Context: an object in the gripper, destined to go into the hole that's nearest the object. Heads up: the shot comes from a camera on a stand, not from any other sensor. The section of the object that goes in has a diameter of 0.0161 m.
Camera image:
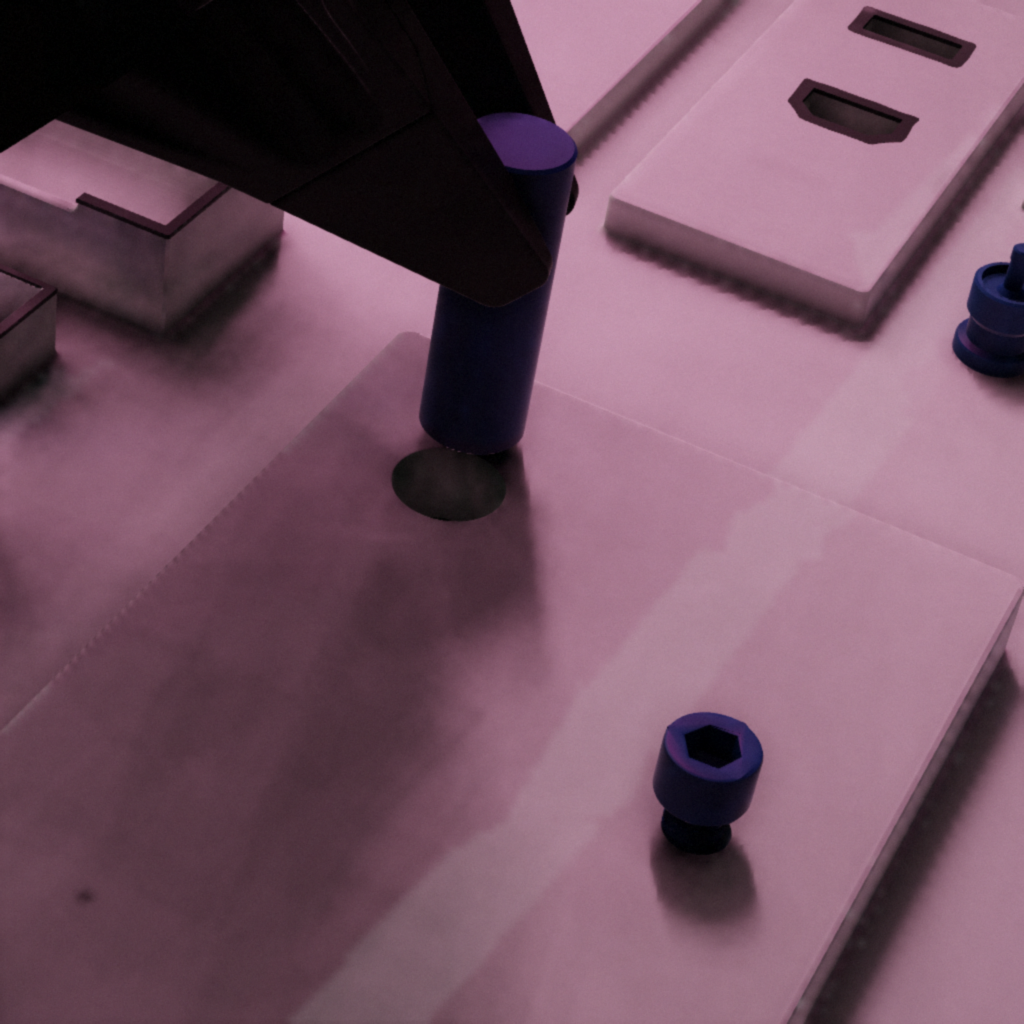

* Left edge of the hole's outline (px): [392, 474]
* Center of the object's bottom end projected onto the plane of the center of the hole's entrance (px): [468, 442]
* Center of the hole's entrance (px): [448, 483]
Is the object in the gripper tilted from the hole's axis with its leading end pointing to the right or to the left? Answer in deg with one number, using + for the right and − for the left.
-1
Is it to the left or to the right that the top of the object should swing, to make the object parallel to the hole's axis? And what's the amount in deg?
1° left
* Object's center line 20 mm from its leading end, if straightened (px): [488, 315]
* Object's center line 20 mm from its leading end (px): [491, 314]
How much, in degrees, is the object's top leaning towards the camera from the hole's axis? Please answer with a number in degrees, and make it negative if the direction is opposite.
-1
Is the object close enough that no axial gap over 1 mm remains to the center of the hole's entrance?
No
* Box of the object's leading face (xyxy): [418, 391, 524, 456]
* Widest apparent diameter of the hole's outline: 114 px
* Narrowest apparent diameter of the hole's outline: 71 px
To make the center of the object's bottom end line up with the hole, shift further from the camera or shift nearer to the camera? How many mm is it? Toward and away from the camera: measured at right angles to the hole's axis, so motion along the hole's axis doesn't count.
10.6 mm nearer
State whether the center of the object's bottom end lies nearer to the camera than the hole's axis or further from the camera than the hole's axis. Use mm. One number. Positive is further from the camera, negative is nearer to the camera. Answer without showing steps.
+10.6
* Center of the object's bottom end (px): [471, 423]
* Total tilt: 1°
